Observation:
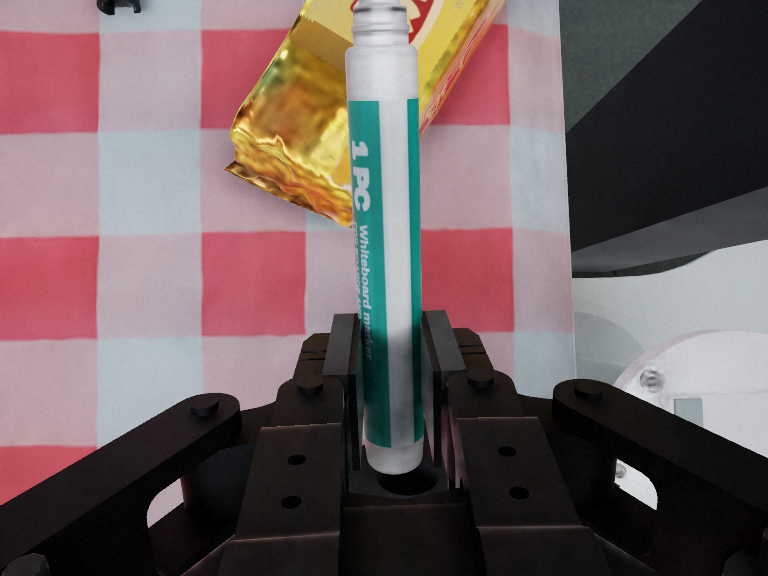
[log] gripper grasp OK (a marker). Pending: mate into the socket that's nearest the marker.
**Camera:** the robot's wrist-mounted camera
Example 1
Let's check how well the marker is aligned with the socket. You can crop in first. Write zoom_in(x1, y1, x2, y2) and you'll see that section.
zoom_in(260, 266, 570, 576)
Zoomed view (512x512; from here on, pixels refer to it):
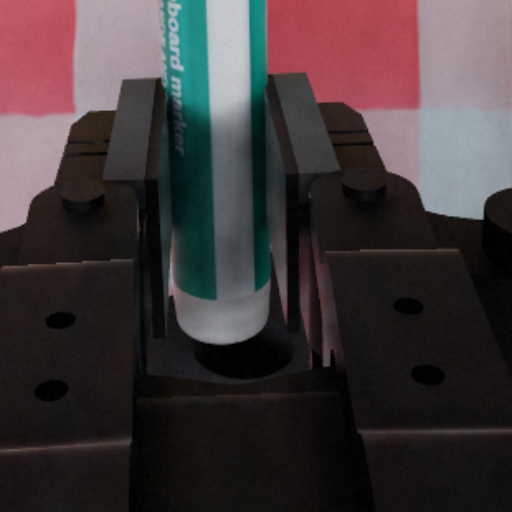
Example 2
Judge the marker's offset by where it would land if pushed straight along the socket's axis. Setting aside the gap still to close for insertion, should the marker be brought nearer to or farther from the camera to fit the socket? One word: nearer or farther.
nearer
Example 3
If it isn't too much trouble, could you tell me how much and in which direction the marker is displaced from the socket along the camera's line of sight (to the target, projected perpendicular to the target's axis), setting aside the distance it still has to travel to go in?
3.2 mm away from the camera
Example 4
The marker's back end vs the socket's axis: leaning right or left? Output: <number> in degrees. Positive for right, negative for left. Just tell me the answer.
-1
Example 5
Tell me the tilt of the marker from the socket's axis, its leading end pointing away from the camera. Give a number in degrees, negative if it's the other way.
-2
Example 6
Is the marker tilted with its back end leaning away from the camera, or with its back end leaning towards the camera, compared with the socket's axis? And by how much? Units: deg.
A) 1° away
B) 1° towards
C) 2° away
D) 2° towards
C
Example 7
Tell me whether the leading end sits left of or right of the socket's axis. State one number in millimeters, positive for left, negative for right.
3.3
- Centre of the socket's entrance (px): [243, 344]
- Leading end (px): [222, 320]
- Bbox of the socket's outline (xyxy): [191, 313, 295, 379]
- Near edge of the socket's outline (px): [244, 379]
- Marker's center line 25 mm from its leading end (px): [218, 179]
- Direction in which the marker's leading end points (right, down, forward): [0.03, 0.94, 0.33]
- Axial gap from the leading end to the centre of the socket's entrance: 2.2 mm
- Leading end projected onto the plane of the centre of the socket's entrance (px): [222, 332]
